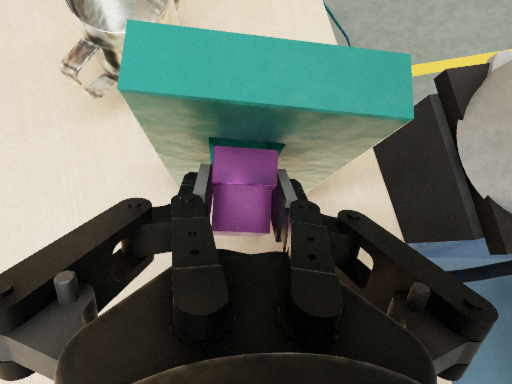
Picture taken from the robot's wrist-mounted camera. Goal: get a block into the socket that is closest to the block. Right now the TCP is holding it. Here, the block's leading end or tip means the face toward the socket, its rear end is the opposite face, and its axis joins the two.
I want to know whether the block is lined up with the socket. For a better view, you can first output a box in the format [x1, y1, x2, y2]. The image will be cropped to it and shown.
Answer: [150, 80, 320, 250]
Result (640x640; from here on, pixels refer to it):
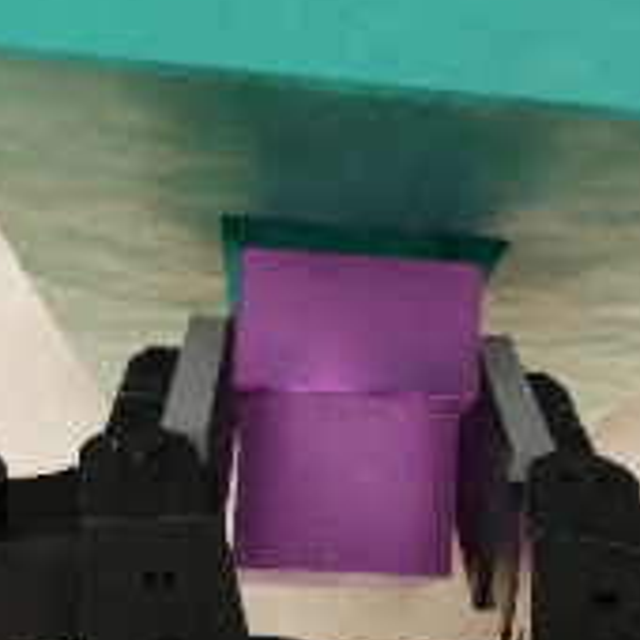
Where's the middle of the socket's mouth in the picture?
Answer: (347, 306)
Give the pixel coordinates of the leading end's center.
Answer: (345, 318)
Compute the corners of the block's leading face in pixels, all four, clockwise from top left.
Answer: (239, 245), (483, 263), (418, 368), (245, 357)
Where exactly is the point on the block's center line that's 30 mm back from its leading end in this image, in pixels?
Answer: (335, 517)
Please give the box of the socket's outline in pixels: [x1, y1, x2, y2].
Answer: [220, 213, 512, 368]
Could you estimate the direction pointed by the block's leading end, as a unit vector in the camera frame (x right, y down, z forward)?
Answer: [0.04, -0.98, 0.17]
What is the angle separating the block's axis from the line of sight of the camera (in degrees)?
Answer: 75 degrees
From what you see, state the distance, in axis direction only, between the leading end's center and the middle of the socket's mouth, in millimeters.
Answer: 1.0 mm
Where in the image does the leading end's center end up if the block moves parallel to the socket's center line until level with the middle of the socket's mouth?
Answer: (345, 311)
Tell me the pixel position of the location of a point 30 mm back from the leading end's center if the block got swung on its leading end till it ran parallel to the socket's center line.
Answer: (333, 517)
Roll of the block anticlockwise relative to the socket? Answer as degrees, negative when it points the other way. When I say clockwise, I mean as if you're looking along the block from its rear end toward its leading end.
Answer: 0
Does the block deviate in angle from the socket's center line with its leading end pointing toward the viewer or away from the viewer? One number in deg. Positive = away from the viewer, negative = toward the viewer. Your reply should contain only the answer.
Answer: -1
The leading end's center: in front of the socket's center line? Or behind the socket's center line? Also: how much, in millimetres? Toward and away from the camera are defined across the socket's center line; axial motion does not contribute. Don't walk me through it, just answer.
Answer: Behind, 2.8 mm
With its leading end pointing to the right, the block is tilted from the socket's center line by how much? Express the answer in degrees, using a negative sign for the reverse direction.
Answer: -1
